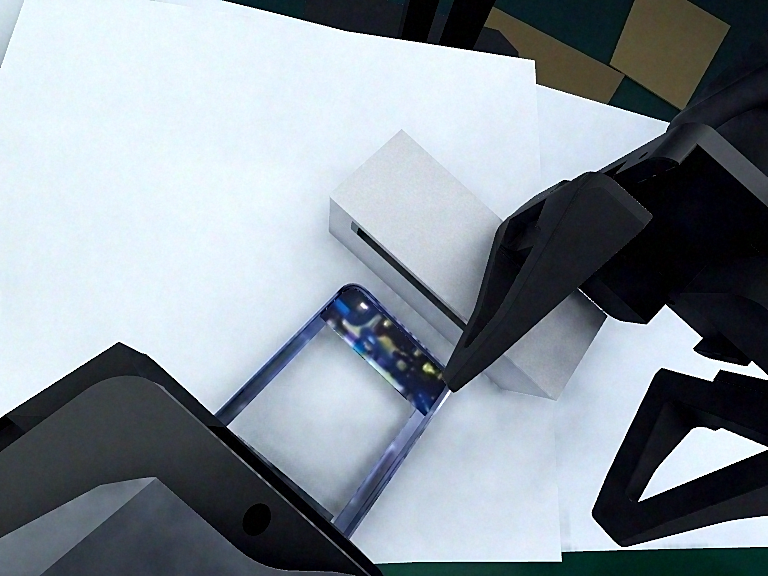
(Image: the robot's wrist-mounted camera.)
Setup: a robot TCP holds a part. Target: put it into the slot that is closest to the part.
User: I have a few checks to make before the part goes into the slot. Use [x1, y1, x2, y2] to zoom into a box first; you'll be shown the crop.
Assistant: [190, 150, 530, 490]
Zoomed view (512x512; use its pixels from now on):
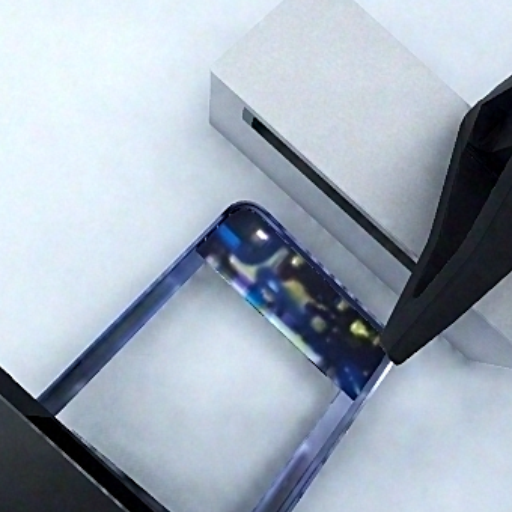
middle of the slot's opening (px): (345, 206)
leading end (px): (324, 269)
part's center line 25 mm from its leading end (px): (277, 325)
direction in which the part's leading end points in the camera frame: [0.64, -0.68, 0.36]
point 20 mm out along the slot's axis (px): (304, 253)
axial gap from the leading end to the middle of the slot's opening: 15.0 mm
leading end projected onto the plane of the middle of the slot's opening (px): (350, 237)

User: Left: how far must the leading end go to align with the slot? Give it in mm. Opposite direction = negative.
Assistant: 8.1

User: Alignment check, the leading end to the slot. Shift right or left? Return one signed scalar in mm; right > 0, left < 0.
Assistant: -8.1

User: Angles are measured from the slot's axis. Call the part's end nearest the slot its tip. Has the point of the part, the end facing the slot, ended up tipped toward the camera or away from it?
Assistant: Away from it

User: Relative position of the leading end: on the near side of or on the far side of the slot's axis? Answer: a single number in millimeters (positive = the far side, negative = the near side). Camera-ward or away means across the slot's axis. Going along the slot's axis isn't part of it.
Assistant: 21.3

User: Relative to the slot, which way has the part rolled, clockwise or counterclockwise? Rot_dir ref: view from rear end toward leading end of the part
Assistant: clockwise
